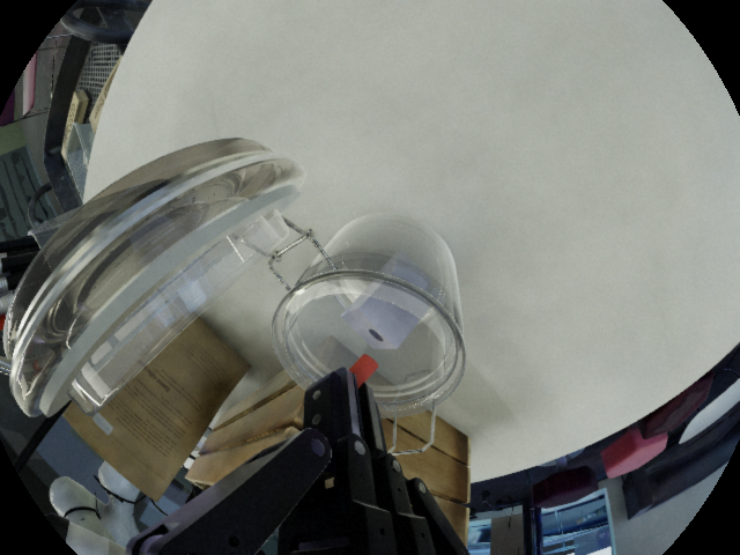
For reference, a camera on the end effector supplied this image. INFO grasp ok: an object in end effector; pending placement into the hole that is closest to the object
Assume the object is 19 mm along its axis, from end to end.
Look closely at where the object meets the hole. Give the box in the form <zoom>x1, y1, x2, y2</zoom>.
<zoom>340, 290, 460, 410</zoom>
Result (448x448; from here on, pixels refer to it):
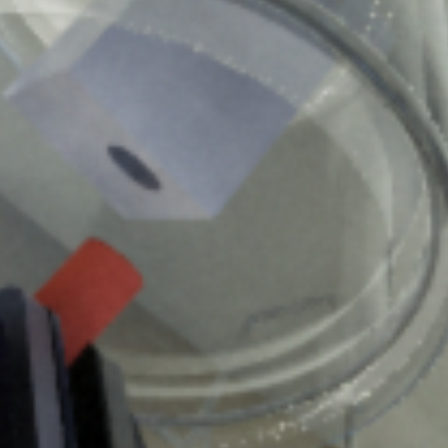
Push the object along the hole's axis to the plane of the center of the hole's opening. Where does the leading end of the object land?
[192, 171]
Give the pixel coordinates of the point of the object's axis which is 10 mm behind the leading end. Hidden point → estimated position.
[66, 318]
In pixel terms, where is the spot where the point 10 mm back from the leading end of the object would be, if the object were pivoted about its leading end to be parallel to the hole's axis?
[66, 318]
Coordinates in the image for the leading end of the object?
[117, 259]
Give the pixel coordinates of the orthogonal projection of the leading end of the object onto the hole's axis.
[65, 247]
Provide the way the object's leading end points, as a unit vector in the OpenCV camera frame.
[0.64, -0.65, 0.42]
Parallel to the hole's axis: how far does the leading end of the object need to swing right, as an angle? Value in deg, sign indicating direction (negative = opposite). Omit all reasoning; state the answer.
0
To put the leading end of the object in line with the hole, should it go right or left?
left
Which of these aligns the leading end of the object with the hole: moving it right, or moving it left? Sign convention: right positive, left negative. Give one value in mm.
-6.4
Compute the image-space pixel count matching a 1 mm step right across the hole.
6.8
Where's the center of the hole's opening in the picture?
[134, 168]
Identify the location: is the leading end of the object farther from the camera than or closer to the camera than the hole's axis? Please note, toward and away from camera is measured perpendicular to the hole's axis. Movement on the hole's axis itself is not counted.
closer
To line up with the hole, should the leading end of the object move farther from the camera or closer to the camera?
farther
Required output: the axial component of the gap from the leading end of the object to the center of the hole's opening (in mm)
15.5
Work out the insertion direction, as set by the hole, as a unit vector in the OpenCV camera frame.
[0.63, -0.65, 0.43]
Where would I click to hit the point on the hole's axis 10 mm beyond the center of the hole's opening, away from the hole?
[90, 218]
